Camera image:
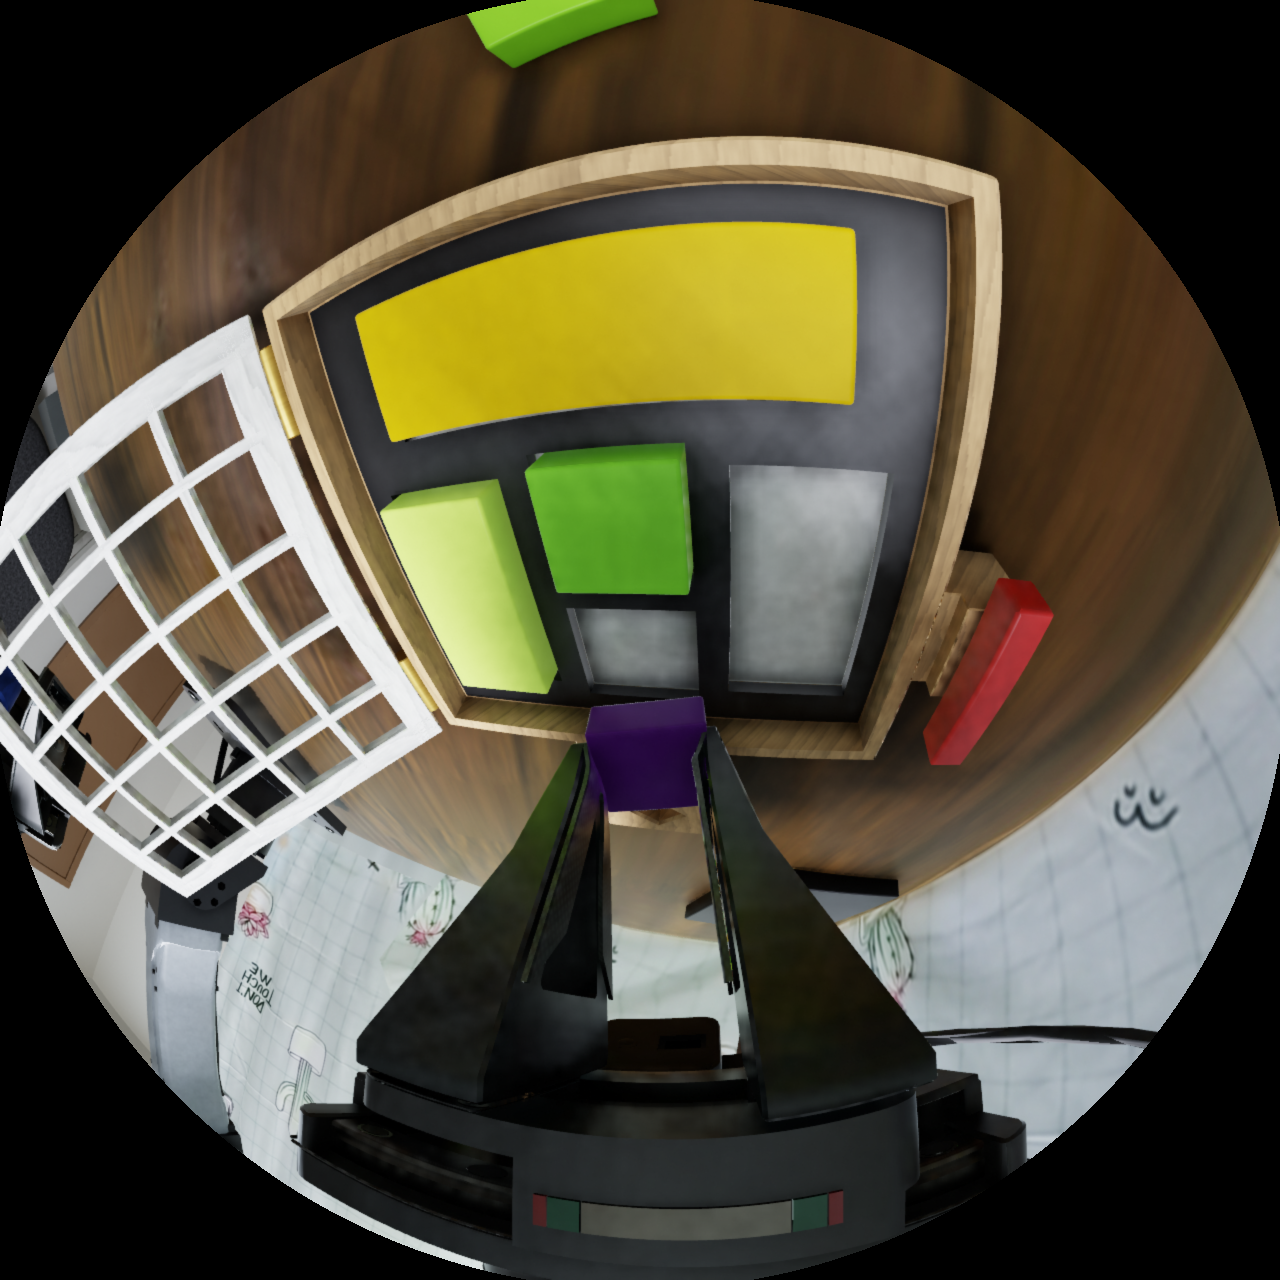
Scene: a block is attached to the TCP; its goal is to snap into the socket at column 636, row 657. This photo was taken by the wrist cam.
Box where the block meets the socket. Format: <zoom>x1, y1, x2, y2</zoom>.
<zoom>500, 560, 770, 830</zoom>
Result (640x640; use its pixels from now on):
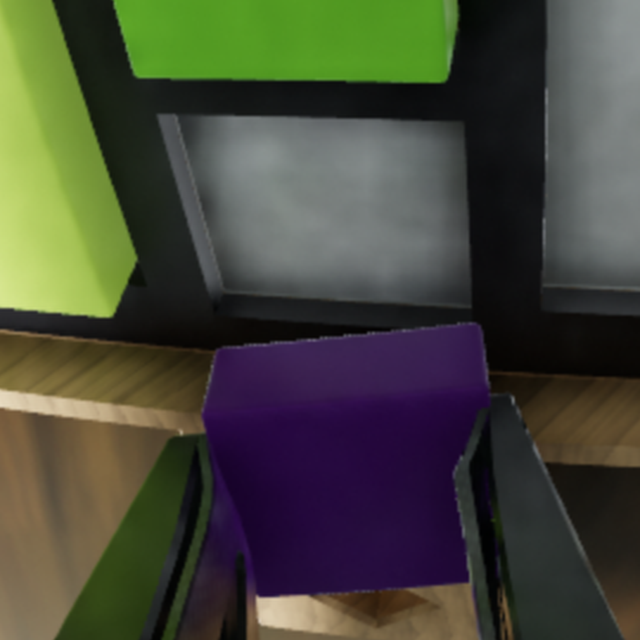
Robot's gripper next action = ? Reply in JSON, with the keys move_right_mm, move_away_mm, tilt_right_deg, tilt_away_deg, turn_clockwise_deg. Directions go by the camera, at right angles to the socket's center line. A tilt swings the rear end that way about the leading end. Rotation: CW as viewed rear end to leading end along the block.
{"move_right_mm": -8.9, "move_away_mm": -17.7, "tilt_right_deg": -6, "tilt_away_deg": 17, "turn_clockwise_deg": 4}
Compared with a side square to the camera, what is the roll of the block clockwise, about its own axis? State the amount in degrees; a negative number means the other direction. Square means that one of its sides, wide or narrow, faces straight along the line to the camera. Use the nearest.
-9
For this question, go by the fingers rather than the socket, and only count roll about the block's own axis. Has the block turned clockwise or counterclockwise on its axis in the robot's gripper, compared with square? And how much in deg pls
1° clockwise
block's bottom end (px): (364, 434)
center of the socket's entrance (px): (324, 230)
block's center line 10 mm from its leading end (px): (361, 498)
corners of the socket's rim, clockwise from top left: (155, 113), (465, 120), (474, 333), (214, 316)
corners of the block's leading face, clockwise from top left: (214, 345), (480, 318), (497, 510), (264, 529)
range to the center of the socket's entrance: 10.8 cm
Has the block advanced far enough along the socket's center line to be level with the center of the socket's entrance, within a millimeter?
no
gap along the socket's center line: 11 mm
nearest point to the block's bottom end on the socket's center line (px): (301, 315)
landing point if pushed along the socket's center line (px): (380, 352)
